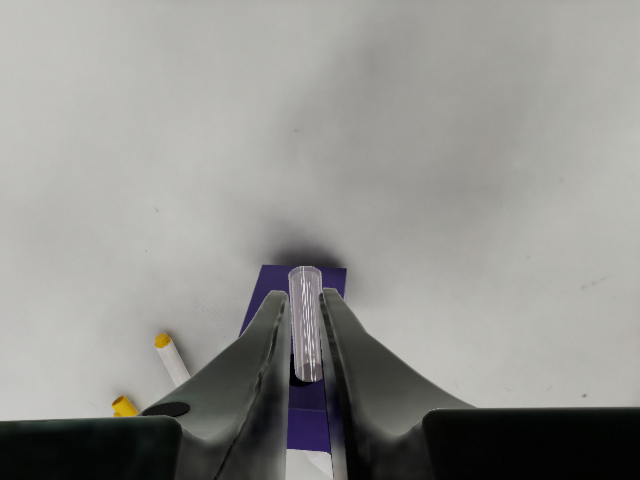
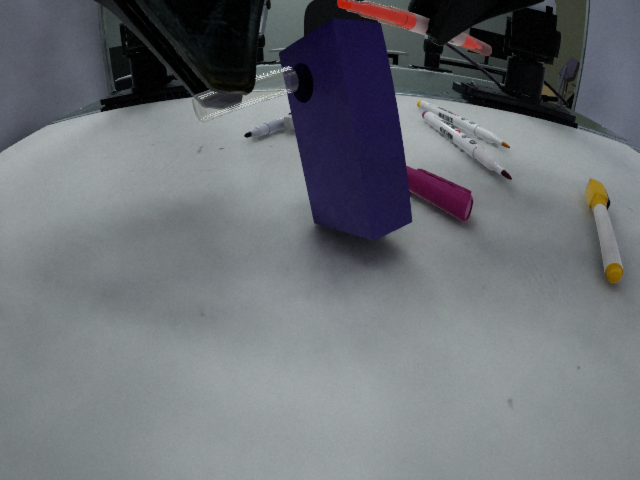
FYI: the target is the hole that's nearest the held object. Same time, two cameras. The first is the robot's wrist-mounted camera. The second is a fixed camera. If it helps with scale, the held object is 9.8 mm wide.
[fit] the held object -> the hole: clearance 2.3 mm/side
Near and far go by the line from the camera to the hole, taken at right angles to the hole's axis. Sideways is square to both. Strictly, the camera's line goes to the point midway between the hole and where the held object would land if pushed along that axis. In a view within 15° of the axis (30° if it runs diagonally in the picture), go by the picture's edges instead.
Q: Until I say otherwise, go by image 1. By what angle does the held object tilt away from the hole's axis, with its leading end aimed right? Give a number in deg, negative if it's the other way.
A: 1
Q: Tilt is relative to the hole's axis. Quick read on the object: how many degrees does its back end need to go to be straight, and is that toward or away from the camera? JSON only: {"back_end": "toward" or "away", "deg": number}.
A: {"back_end": "toward", "deg": 8}
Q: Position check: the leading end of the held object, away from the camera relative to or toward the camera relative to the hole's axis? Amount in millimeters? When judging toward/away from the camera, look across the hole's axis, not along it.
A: toward, 3.0 mm
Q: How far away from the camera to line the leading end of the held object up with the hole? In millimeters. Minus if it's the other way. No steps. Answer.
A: 3.0
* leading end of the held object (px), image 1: (310, 371)
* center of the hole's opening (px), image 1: (300, 368)
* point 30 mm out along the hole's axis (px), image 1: (295, 295)
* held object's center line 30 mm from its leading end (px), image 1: (305, 288)
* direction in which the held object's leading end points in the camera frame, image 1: [0.04, 0.90, 0.43]
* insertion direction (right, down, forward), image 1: [0.02, 0.83, 0.56]
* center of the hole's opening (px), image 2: (301, 82)
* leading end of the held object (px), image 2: (290, 79)
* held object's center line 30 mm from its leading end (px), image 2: (212, 104)
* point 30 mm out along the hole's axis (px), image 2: (218, 95)
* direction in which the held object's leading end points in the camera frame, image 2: [0.76, -0.48, 0.44]
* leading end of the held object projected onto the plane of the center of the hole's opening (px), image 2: (294, 78)
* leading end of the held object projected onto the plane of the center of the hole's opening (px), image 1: (311, 375)
